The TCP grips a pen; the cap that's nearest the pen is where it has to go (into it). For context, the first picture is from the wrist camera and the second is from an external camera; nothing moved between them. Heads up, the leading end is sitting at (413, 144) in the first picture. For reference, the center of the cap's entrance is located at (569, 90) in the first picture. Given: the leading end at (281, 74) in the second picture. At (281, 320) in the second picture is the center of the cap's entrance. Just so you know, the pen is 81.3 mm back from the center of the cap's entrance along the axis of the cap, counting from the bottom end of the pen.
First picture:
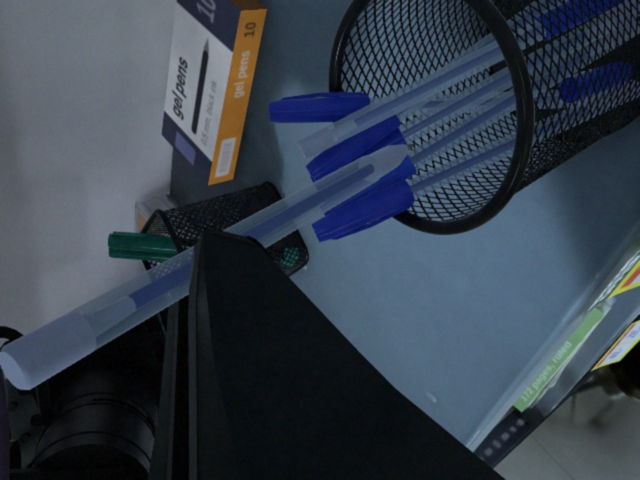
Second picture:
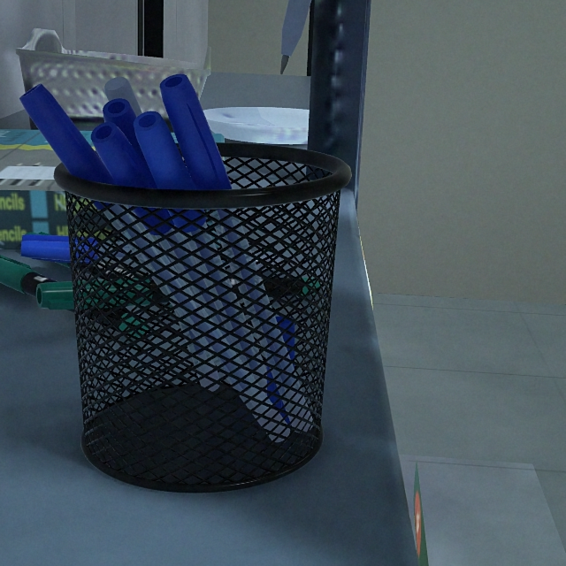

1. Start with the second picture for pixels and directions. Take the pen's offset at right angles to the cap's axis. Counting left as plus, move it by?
-0.7 mm

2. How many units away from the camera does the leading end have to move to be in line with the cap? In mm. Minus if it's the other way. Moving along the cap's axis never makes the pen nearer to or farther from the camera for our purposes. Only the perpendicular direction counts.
0.2

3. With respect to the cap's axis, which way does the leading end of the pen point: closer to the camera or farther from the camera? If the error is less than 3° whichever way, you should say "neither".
Closer

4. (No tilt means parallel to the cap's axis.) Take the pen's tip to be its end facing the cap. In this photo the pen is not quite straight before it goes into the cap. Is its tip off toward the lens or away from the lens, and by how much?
Toward the lens, 7°

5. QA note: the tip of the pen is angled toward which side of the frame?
Left

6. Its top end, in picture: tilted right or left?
right
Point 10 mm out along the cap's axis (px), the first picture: (553, 95)
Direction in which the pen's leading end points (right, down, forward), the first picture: [0.57, -0.37, 0.73]
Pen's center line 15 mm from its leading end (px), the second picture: (293, 26)
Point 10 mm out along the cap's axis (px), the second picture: (281, 291)
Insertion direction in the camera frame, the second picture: [-0.01, 0.96, 0.29]
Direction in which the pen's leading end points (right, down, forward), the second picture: [-0.25, 0.96, 0.16]
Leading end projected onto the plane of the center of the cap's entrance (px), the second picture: (278, 320)
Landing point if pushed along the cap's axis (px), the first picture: (567, 89)

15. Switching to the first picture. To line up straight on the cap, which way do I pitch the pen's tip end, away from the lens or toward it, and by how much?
Toward the lens, 15°

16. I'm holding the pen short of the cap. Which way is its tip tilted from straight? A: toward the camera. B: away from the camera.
B
